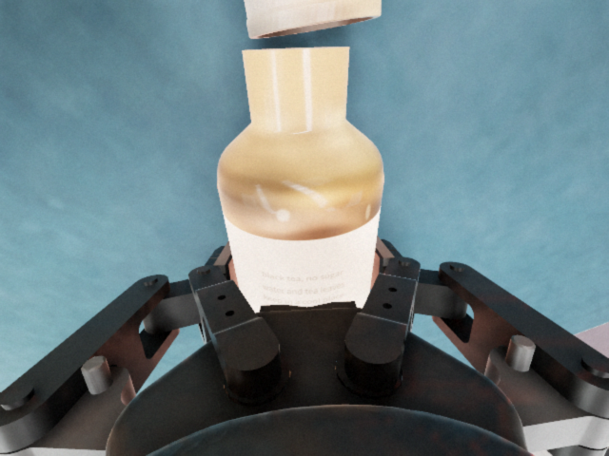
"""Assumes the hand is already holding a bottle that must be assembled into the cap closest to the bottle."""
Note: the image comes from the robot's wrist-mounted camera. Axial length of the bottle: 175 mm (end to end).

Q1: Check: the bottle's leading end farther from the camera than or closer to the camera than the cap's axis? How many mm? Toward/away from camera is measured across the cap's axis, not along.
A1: Unclear from this view: probably between 13.0 mm closer and 9.0 mm farther. A closer look or another angle would help.
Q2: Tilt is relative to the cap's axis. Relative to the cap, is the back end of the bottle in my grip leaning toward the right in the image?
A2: No
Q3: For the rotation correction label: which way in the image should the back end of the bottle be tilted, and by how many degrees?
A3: Right, 6.2°
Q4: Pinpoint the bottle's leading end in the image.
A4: [295, 48]
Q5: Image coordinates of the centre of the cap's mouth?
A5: [313, 28]
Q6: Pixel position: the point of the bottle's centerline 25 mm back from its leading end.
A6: [298, 128]
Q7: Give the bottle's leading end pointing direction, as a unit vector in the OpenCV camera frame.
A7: [-0.03, -0.83, -0.56]
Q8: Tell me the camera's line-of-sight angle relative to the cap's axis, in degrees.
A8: 87.7
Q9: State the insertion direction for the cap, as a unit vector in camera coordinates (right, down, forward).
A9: [-0.13, -0.83, -0.55]
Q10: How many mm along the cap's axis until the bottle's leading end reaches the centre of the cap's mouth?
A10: 4.6 mm
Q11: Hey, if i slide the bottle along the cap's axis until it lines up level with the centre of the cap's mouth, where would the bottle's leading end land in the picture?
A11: [293, 30]
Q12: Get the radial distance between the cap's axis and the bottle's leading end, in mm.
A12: 7.1
